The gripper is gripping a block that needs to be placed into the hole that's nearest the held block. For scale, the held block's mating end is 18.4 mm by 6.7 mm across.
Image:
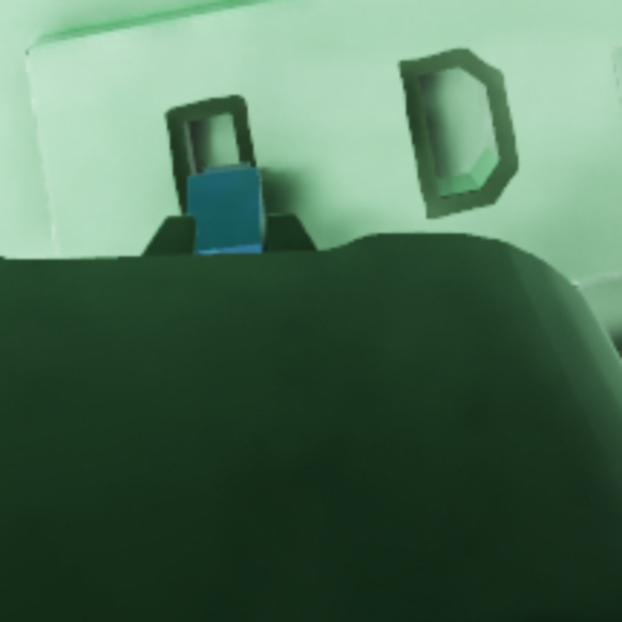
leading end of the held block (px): (234, 229)
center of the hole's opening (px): (217, 183)
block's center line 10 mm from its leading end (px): (232, 250)

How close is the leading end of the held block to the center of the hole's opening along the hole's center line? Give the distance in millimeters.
Hard to tell from nearly end-on: probably 0 to 16 mm. A side view would settle it.
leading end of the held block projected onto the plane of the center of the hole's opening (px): (234, 216)

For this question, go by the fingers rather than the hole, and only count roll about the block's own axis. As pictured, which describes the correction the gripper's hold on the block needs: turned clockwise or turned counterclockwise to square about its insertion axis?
It needs to be turned clockwise.

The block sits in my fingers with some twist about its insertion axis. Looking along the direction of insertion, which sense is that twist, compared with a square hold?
Counterclockwise

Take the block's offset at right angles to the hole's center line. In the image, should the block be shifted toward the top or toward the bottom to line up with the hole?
Toward the top

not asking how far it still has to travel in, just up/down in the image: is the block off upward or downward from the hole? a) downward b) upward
a

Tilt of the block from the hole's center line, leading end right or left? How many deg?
0.7° right
